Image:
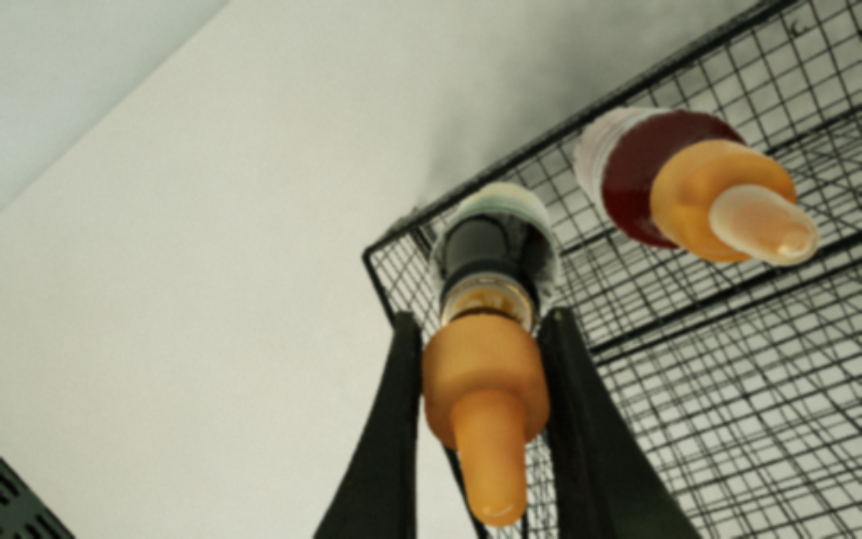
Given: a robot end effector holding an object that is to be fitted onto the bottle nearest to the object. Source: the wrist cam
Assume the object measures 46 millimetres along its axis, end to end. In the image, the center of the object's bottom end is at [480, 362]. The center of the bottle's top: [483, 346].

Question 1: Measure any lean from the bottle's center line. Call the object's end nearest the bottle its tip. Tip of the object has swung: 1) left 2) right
1
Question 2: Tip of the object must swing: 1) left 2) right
2
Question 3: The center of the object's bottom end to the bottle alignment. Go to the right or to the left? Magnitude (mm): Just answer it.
right, 0.4 mm
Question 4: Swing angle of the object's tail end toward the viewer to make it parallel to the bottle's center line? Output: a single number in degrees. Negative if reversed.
10
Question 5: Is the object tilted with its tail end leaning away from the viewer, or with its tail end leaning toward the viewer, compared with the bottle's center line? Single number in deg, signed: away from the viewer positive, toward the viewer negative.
10
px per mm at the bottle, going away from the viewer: 3.1
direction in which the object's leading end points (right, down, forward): [0.01, -0.49, 0.87]
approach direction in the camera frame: [0.17, -0.32, 0.93]
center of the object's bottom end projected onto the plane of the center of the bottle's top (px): [482, 345]
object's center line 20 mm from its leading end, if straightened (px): [474, 404]
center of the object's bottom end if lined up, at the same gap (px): [481, 363]
